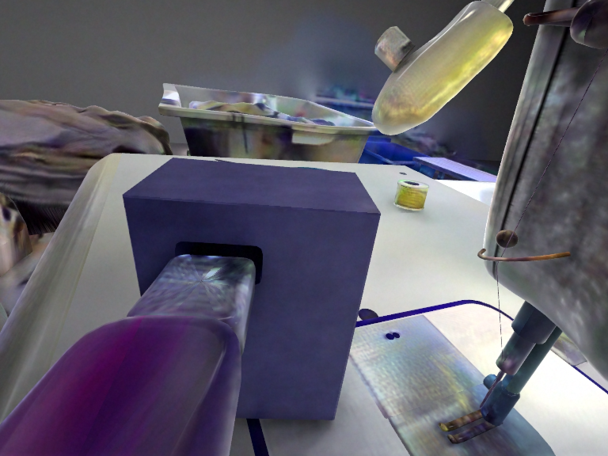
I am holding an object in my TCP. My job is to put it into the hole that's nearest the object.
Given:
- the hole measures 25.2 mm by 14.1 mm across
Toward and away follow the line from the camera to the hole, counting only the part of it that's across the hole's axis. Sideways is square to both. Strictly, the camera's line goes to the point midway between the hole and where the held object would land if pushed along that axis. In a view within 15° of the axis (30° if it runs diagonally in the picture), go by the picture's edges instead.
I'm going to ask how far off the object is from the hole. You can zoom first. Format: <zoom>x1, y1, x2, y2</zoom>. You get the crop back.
<zoom>40, 116, 380, 456</zoom>
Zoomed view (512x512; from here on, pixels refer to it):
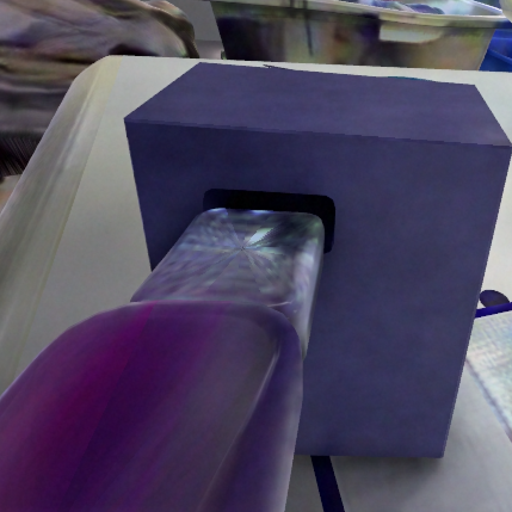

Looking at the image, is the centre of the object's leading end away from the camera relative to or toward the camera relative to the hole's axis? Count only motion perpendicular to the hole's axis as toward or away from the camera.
away

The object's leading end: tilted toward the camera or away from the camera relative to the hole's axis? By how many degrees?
7 degrees away

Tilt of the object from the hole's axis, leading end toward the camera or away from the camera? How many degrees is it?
7 degrees away

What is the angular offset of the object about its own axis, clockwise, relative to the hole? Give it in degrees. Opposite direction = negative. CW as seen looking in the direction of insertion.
0

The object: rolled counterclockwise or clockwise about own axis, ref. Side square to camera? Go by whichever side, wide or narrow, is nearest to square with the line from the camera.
counterclockwise

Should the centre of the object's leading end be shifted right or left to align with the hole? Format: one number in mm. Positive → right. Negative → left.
0.2
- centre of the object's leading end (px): (265, 233)
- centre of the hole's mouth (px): (270, 222)
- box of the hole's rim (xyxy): [201, 187, 336, 255]
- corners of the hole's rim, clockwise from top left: (201, 187), (336, 195), (333, 255), (207, 248)
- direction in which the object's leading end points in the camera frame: [-0.05, -0.33, 0.94]
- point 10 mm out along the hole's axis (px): (258, 254)
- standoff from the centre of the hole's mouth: 1.5 mm
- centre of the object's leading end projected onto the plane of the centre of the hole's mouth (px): (266, 229)
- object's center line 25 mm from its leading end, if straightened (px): (228, 332)
